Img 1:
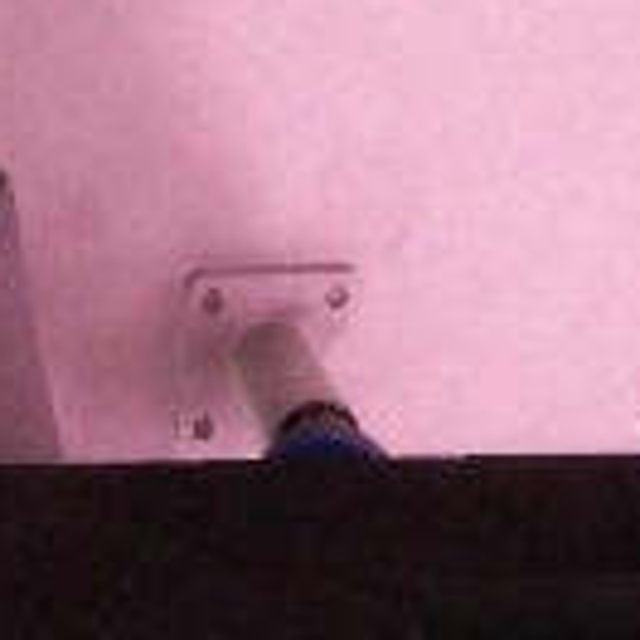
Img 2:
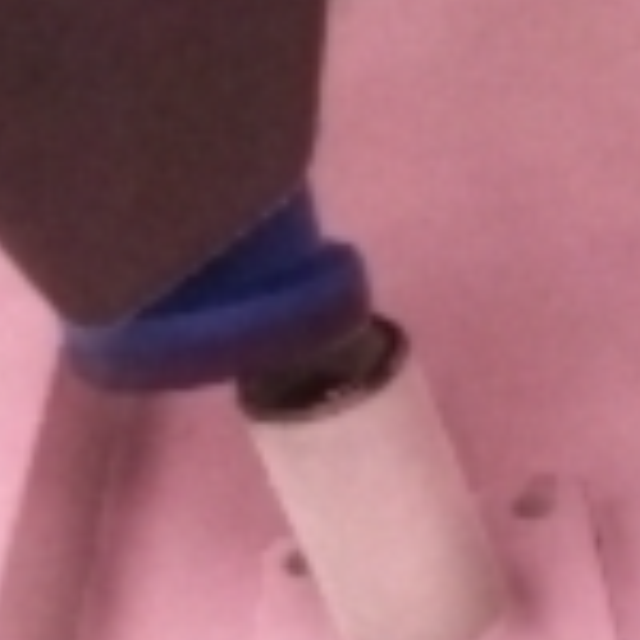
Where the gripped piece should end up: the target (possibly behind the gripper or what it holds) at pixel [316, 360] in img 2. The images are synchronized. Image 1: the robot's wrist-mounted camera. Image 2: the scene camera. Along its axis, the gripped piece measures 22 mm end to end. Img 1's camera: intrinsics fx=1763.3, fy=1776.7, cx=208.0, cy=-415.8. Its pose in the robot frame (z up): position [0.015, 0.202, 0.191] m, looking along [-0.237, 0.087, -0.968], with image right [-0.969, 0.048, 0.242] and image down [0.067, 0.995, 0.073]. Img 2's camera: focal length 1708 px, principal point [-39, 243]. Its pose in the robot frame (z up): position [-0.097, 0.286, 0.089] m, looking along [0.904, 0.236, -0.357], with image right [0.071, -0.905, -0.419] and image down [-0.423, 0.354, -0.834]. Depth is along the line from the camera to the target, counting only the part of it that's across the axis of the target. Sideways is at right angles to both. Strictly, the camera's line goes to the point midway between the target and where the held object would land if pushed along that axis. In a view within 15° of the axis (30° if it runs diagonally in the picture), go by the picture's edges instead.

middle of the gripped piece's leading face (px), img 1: [325, 506]
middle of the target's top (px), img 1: [318, 449]
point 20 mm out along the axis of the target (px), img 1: [397, 592]
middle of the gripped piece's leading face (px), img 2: [222, 347]
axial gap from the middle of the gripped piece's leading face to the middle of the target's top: 2.2 mm
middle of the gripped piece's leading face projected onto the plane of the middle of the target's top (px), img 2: [238, 385]
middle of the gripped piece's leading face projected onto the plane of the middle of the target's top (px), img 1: [318, 491]
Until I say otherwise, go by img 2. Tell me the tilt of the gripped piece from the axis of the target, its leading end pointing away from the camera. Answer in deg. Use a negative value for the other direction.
-14.7
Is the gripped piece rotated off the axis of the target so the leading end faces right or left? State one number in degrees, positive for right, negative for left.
-10.9
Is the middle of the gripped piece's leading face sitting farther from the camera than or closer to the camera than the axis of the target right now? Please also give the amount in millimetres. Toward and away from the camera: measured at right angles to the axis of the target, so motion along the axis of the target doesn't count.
farther, 0.7 mm
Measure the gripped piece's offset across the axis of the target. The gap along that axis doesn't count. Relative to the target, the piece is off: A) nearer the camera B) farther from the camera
B
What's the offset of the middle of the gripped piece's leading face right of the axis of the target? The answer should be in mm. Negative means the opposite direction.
-3.8
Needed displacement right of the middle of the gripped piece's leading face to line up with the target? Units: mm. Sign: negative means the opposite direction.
+3.8
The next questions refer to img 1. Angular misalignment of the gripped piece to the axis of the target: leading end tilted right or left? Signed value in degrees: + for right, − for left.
+10.2
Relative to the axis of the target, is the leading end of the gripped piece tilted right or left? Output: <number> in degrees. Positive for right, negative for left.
+10.2
